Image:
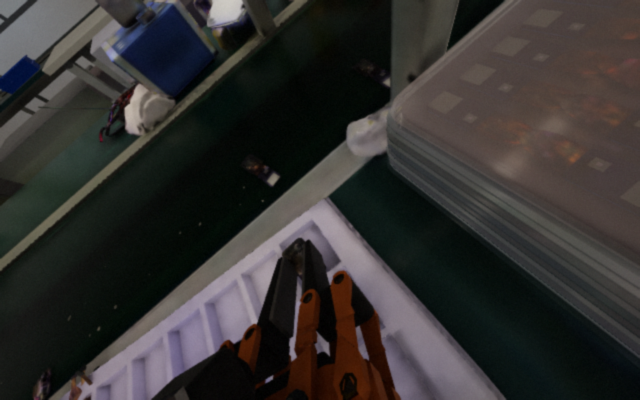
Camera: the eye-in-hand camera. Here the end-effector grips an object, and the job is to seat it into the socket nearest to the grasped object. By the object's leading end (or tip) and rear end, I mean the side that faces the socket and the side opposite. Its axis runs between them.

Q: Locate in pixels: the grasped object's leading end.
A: (303, 260)
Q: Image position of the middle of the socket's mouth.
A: (307, 252)
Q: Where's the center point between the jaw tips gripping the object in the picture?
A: (300, 259)
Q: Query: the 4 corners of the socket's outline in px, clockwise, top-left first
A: (278, 244), (312, 218), (341, 261), (302, 291)
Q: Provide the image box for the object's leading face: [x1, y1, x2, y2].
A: [280, 235, 328, 286]
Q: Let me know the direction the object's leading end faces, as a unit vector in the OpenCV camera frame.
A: [0.16, 0.06, 0.99]
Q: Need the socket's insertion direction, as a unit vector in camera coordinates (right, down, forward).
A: [0.33, 0.37, 0.87]
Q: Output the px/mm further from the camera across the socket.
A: 0.9
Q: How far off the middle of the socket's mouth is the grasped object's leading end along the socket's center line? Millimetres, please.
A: Unclear at this size: about 7 to 28 mm. A closer look would settle it.
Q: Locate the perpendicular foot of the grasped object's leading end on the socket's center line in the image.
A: (302, 250)
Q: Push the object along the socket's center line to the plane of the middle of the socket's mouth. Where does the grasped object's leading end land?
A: (309, 262)
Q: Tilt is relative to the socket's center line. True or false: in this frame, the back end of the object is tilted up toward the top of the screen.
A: False
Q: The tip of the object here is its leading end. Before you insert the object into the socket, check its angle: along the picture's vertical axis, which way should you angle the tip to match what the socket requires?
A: Down
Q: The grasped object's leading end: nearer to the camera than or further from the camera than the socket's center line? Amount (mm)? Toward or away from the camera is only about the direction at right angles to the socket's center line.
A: Nearer, 4.4 mm
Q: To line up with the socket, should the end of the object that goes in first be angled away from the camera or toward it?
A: toward
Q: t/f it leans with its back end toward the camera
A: true
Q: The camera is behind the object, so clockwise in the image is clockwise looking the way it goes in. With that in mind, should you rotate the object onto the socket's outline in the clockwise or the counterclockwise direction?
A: Rotate it in the clockwise direction.
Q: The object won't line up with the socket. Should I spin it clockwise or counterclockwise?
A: Spin it 4° clockwise.
